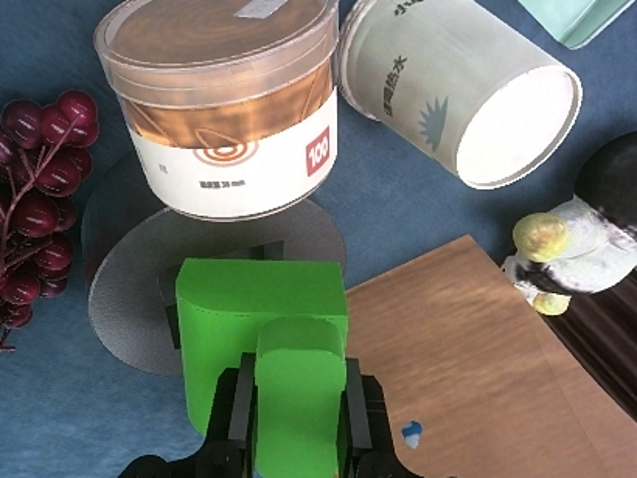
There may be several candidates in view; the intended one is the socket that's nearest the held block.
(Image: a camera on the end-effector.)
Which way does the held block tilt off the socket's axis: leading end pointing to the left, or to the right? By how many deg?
17° right
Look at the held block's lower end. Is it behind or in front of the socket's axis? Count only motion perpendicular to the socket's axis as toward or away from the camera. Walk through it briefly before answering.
Leading end at [261, 324], socket at [225, 298]
Gap along the axis ≈ 40.4 mm
Pushed straight in, it lands at [235, 261]
Its miss has a component of 31.2 px toward the viewer
Scale that way ≈ 1.36 px/mm
Offset = 31.2 / 1.36 = 22.9 mm
Final answer: In front
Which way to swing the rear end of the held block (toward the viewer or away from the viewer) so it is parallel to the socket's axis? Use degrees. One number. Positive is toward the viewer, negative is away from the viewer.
-23
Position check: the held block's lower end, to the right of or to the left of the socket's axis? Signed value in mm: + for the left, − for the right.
-11.4
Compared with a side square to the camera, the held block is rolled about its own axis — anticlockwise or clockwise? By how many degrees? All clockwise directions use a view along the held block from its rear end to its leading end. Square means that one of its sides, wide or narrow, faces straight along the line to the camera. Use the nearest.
6° anticlockwise
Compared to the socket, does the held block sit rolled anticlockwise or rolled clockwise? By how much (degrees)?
3° clockwise
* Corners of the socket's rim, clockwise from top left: [154, 270], [283, 239], [282, 321], [174, 349]
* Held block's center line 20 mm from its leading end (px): [258, 353]
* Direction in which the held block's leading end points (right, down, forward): [0.10, -0.46, 0.88]
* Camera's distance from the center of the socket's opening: 25.2 cm
